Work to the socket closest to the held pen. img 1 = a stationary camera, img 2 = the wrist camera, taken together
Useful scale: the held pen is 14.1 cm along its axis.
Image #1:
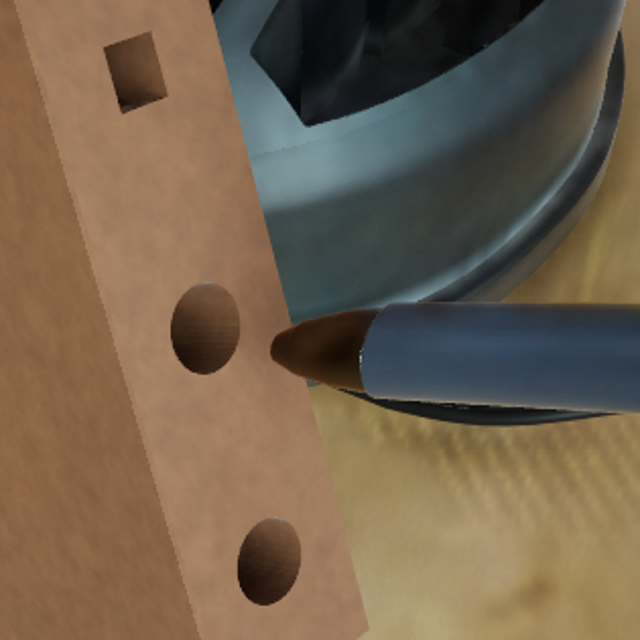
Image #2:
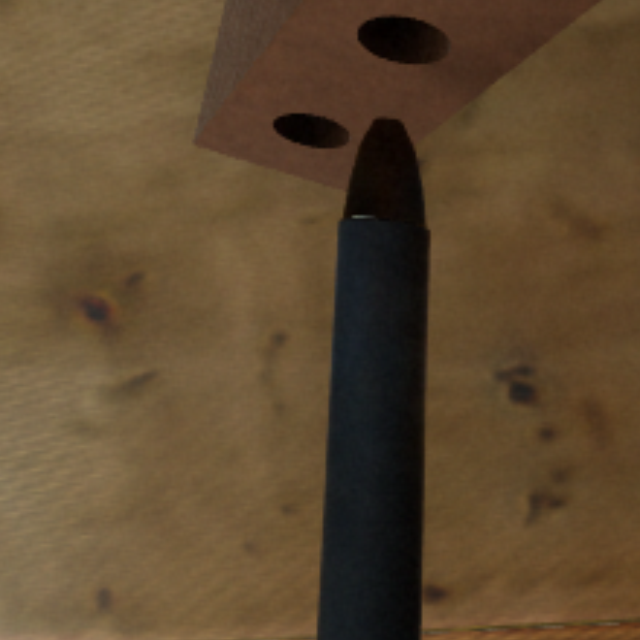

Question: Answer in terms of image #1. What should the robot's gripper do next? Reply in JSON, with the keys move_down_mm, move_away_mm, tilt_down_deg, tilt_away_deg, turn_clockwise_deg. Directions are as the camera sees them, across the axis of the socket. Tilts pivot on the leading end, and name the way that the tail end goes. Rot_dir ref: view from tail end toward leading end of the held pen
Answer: {"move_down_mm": -2.2, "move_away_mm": -1.3, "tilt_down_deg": -1, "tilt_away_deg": -9, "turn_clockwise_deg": 0}
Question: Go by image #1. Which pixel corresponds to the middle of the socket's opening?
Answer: (206, 328)
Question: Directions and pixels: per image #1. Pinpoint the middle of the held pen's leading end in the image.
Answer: (276, 348)
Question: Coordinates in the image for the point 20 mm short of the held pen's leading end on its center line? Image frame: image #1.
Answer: (462, 354)
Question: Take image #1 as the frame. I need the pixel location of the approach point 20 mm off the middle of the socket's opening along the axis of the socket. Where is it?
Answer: (355, 326)
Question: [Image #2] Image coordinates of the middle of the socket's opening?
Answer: (403, 40)
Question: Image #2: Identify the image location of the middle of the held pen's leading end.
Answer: (387, 119)
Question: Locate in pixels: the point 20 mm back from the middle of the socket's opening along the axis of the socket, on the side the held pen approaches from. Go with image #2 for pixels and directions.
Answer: (380, 202)
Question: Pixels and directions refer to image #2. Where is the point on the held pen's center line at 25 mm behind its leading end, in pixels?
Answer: (379, 343)
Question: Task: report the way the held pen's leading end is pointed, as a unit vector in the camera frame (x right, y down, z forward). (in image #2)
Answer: [0.05, -0.95, 0.31]
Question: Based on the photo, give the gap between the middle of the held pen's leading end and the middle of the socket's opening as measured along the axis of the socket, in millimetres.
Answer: 8.9
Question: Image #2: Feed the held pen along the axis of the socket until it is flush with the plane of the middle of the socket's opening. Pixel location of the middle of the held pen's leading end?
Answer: (397, 51)
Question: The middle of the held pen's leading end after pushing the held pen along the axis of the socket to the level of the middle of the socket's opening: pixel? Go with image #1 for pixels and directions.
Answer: (214, 348)
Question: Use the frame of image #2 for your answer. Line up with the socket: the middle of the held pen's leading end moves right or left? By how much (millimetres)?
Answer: 0.5 mm right
